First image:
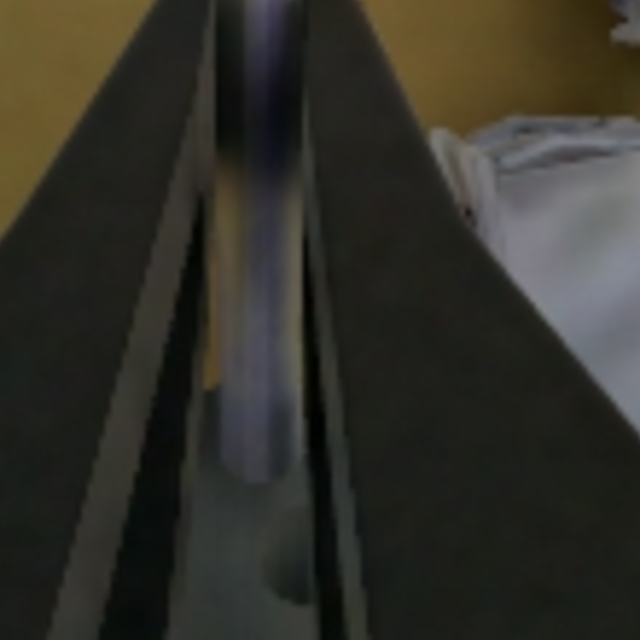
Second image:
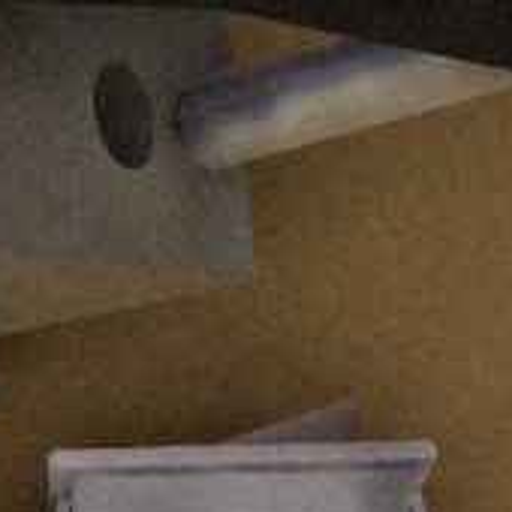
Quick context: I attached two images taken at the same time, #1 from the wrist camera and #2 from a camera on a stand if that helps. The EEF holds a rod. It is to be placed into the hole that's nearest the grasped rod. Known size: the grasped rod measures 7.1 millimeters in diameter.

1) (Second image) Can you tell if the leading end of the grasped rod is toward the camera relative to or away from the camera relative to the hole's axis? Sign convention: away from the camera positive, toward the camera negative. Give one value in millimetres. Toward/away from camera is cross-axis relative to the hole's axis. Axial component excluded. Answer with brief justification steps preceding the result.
The second image: leading end at (193, 126), hole at (124, 115)
The first image: leading end at (262, 452), hole at (309, 553)
Let g be the gap along the axis, d the offset away from the second image's camera, and s the offset downward in the second image
s ≈ 2.3 mm
In the second image it looks 5.0 mm out along the axis: 0.86 g + 0.51 d = 5.0
In the first image it looks -4.2 mm across the axis (right is positive): -0.65 d + 0.76 s = -4.2
Solving: g = 0.4 mm, d = 9.2 mm
Final answer: 9.2
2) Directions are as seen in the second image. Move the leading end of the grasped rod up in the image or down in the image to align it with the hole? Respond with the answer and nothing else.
Up
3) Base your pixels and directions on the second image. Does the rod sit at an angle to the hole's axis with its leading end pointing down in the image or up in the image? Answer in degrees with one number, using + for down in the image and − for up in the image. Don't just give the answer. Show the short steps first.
Leading end at (193, 126)
10 mm back along its center line: (310, 92)
If it were straight, that would be at (309, 94)
The difference has a component of 1.0 px up in the image
At about 13.57 px/mm, that's 1.0 / 13.57 = 0.1 mm
Its rear end leans asin(0.1 / 10) = 1° that way, so its leading end points down in the image
Final answer: 1
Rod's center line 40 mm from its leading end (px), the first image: (260, 56)
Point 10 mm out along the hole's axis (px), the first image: (312, 460)
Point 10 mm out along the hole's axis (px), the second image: (242, 80)
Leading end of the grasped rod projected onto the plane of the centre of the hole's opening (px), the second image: (189, 128)
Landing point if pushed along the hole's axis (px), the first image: (262, 455)
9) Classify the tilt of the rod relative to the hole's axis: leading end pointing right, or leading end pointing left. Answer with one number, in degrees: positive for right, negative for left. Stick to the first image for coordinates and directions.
1
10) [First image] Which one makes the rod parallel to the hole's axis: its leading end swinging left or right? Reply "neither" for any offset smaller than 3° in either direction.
neither
